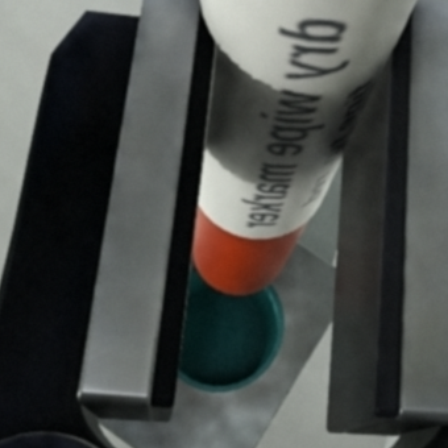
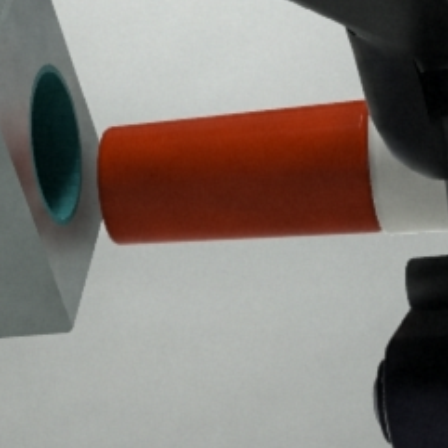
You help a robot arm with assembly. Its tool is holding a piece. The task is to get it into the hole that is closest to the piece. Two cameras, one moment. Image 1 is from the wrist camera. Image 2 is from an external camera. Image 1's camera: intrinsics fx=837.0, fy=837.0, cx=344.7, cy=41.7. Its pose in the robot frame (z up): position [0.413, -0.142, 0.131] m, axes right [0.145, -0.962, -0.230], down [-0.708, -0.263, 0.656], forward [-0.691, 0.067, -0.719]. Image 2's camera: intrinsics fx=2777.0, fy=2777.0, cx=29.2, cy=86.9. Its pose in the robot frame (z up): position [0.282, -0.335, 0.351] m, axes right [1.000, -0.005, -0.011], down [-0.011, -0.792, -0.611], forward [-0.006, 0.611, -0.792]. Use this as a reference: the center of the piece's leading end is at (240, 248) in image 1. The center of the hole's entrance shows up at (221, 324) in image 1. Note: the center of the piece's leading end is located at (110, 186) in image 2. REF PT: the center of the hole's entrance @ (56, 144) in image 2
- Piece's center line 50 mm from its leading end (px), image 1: (271, 126)
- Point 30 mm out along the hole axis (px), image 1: (233, 292)
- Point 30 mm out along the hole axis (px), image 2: (286, 121)
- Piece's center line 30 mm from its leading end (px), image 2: (339, 168)
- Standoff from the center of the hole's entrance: 3 mm
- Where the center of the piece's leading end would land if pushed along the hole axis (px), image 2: (85, 188)
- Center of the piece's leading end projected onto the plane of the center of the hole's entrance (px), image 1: (238, 253)
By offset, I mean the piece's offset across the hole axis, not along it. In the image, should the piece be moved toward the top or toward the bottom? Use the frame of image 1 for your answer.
Bottom
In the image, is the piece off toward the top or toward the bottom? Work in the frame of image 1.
Top
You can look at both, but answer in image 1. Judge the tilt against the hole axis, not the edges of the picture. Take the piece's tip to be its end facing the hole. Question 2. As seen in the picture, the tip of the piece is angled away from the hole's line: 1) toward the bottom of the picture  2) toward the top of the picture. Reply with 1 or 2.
1
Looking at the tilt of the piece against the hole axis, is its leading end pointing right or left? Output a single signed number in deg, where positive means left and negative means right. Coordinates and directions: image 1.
0
